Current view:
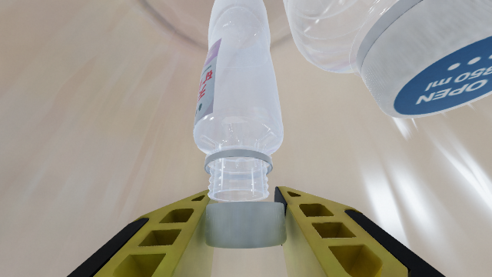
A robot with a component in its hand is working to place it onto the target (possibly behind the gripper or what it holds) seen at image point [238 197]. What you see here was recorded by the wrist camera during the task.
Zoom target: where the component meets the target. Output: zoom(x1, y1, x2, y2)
zoom(160, 130, 290, 260)
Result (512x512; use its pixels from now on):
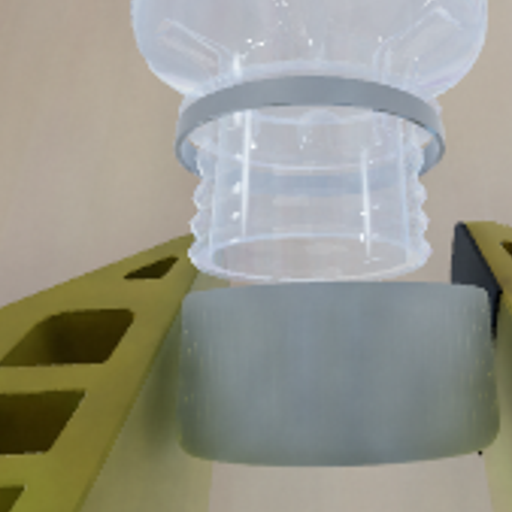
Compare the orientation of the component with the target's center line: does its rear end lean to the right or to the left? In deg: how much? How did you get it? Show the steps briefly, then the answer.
Leading end at (335, 296)
10 mm back along its center line: (337, 394)
If it were straight, that would be at (337, 394)
The difference has a component of 0.3 px to the right
At about 9.12 px/mm, that's 0.3 / 9.12 = 0.0 mm
Its rear end leans asin(0.0 / 10) = 0° that way
So: 0°
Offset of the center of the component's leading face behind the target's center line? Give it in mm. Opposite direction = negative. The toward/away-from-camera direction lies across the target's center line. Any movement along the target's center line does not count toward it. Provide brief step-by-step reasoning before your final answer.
Leading end at (335, 296), target at (310, 264)
Gap along the axis ≈ 3.5 mm
Pushed straight on, it lands at (335, 265)
Its miss has a component of 1.1 px away from the viewer
Scale that way ≈ 1.71 px/mm
Offset = 1.1 / 1.71 = 0.6 mm
So: 0.6
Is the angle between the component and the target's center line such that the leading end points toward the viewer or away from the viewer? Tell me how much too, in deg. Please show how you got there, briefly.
If it were straight, the component would be seen about 81° from end-on
It's seen about 86° from end-on
Its rear end leans 86 - 81 = 5° away from the viewer, so its leading end points toward the viewer
So: toward, 5°
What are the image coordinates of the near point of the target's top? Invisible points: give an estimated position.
(307, 234)
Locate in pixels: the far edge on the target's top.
(311, 285)
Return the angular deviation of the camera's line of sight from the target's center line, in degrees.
79°
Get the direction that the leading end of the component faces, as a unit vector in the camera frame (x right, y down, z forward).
[-0.02, -0.89, 0.45]
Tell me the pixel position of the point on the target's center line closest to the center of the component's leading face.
(309, 295)
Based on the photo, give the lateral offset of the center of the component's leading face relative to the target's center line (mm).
3.1 mm
